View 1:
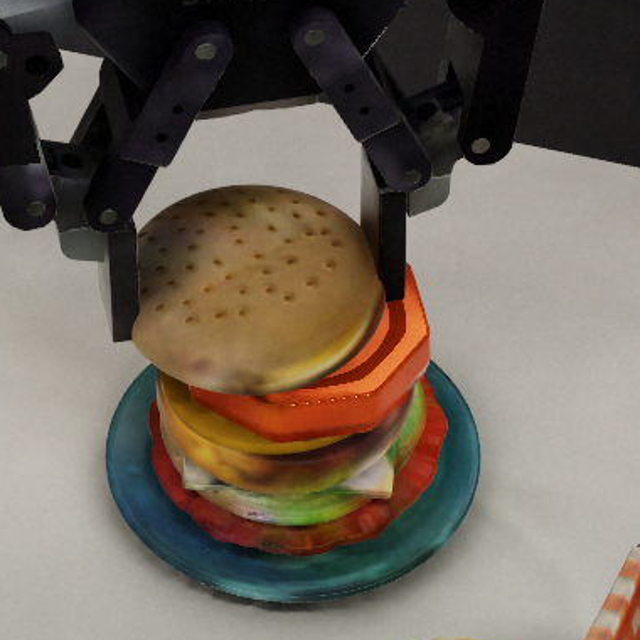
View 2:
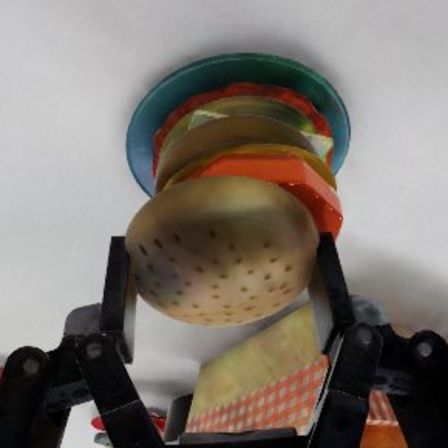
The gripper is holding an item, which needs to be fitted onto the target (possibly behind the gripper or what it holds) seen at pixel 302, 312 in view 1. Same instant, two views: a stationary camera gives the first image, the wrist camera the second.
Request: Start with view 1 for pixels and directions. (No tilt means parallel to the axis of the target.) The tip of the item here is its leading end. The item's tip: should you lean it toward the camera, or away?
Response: away
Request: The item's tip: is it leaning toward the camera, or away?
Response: toward
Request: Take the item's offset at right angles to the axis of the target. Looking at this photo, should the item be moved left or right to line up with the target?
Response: It should be moved right.
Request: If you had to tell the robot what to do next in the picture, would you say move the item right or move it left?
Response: I'd say move it right.
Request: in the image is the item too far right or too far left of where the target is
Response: too far left
